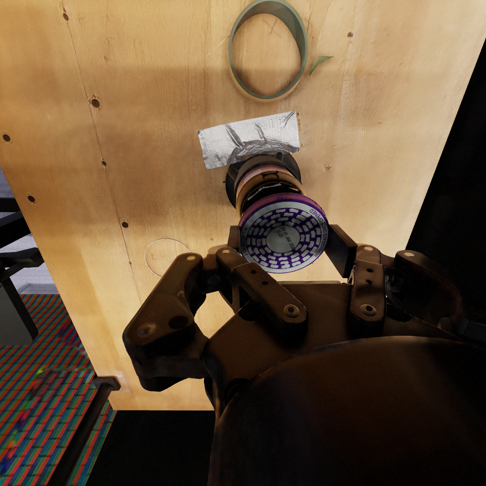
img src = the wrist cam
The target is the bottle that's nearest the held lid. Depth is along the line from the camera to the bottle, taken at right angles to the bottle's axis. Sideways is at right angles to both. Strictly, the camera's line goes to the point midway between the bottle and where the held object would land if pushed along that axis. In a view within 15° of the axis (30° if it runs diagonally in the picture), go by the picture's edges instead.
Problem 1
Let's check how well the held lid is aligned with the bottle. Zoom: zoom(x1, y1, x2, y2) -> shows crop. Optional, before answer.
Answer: zoom(210, 120, 370, 280)
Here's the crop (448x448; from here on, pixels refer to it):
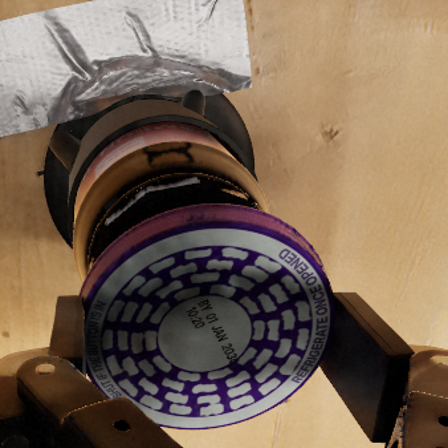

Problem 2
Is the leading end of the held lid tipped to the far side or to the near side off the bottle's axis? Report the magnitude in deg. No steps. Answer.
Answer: 9 degrees to the near side

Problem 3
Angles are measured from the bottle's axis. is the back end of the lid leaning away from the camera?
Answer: yes

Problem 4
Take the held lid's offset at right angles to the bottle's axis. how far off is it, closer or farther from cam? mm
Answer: closer, 1.5 mm

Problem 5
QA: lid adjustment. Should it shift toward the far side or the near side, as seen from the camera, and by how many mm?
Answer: Far side, 1.5 mm

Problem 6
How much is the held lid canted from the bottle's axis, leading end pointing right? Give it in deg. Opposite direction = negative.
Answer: 3

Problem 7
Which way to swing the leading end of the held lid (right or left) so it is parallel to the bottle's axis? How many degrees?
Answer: 3 degrees left
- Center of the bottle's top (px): (185, 278)
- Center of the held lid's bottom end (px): (200, 319)
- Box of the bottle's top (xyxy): [89, 182, 280, 362]
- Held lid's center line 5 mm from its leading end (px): (203, 330)
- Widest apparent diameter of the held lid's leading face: 256 px
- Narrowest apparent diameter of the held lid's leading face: 206 px
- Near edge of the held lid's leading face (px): (160, 212)
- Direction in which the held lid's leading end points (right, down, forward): [-0.01, -0.60, 0.80]
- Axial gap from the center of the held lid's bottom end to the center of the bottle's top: 33.2 mm
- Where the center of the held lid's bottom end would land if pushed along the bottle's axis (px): (184, 274)
